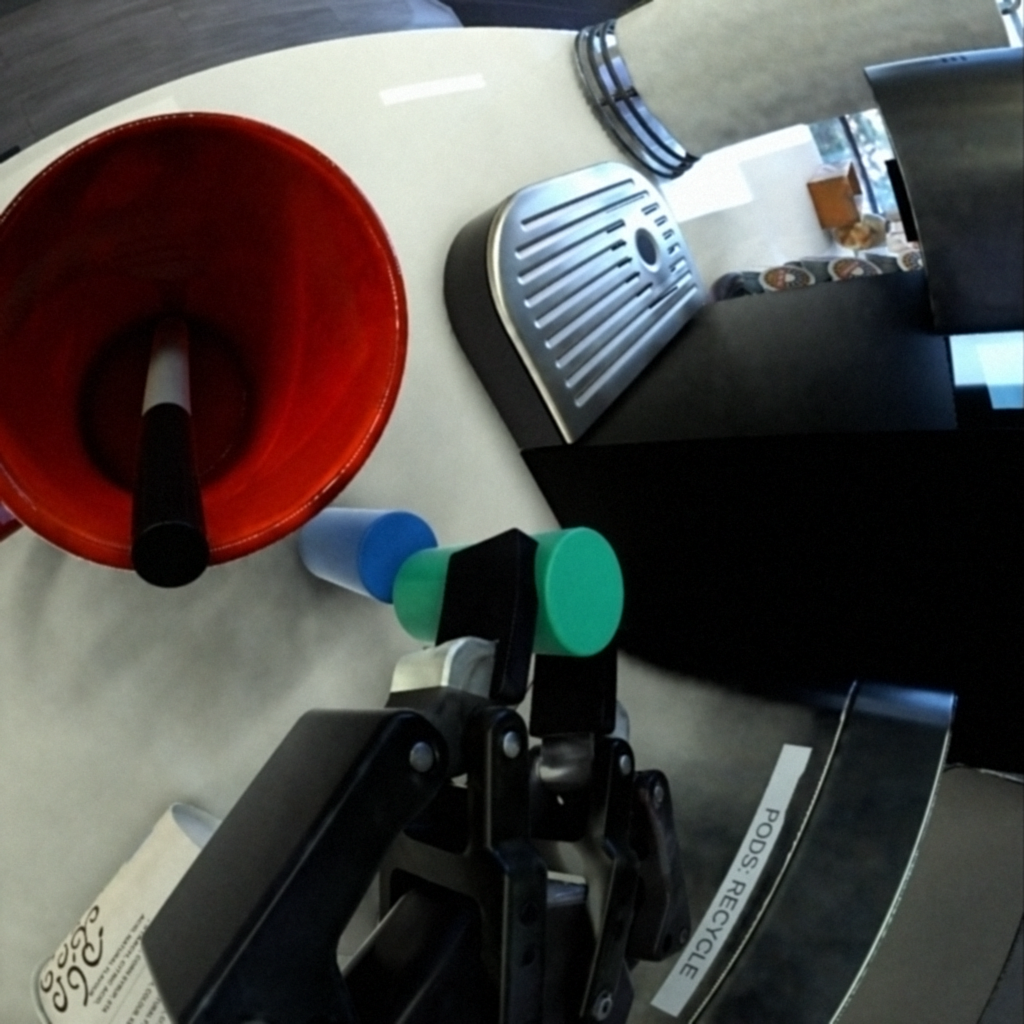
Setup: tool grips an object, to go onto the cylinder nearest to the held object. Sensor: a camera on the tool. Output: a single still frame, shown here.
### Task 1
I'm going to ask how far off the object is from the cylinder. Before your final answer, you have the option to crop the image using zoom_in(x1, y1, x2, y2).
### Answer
zoom_in(300, 400, 620, 720)
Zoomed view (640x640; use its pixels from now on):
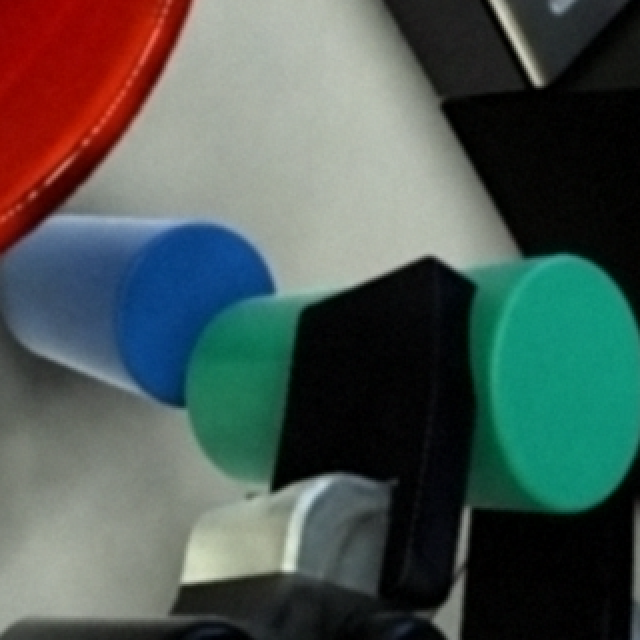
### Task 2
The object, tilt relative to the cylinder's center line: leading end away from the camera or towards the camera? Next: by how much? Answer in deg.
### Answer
towards, 1°
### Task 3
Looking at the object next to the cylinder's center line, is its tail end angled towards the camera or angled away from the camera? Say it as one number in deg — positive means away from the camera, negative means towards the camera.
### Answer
1
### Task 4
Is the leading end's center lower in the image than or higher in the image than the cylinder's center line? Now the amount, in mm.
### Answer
lower, 8.9 mm
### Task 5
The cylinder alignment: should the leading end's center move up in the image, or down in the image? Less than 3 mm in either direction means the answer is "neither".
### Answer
up
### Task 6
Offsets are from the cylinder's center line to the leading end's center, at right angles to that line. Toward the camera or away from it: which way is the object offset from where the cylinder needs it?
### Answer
Away
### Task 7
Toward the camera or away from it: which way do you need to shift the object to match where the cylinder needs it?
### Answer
Toward
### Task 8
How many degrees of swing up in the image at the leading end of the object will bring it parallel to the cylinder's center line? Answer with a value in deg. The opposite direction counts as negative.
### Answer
10
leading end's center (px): (264, 392)
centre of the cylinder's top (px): (201, 317)
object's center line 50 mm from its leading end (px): (519, 387)
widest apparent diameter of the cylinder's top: 187 px
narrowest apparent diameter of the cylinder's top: 161 px
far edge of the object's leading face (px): (337, 409)
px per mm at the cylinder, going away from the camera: 5.5
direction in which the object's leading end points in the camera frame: [-0.71, 0.13, 0.69]
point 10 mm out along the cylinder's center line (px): (234, 324)
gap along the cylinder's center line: 9.5 mm
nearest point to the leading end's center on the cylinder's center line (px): (232, 323)
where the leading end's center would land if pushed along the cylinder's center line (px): (233, 383)
